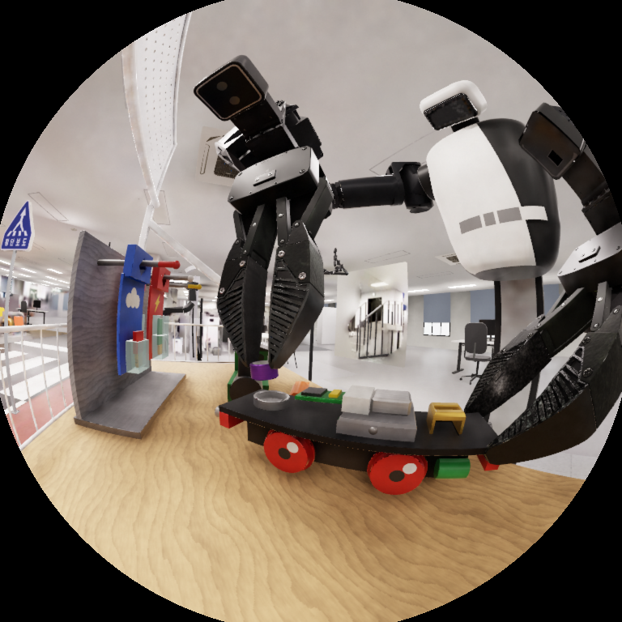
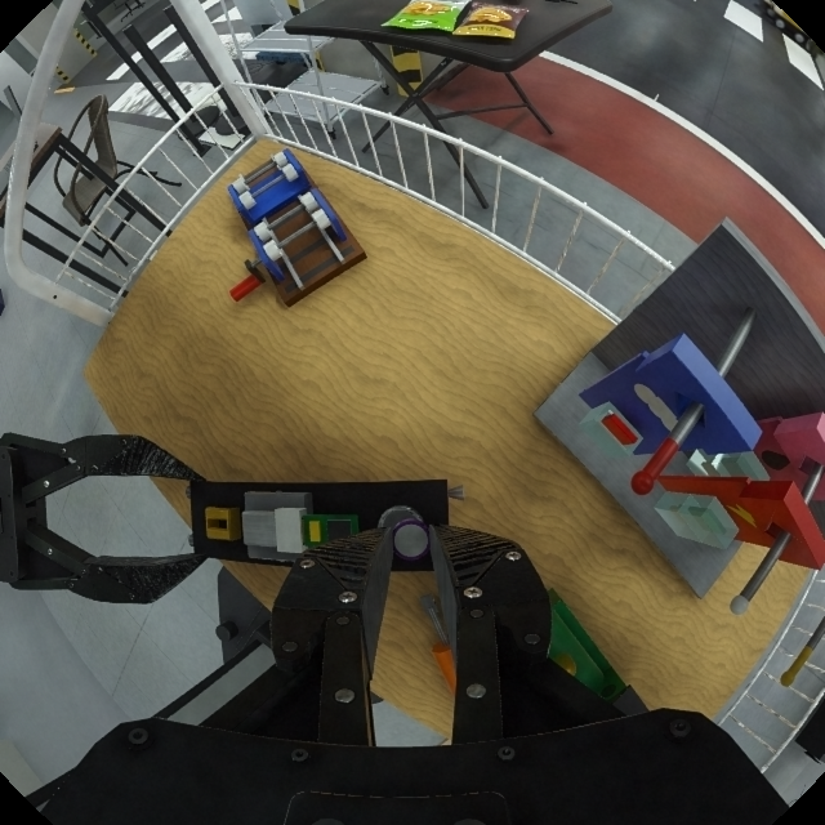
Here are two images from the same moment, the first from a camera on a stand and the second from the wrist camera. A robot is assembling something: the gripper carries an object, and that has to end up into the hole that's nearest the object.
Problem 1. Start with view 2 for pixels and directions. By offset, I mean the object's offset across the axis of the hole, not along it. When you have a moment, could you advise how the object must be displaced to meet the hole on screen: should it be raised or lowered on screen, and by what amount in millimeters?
Raised, 1.9 mm

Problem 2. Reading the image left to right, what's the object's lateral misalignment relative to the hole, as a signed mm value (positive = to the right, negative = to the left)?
+6.7 mm

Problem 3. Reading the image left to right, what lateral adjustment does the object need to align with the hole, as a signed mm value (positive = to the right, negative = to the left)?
-6.7 mm

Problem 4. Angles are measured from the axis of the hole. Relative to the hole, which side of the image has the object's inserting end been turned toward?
Left
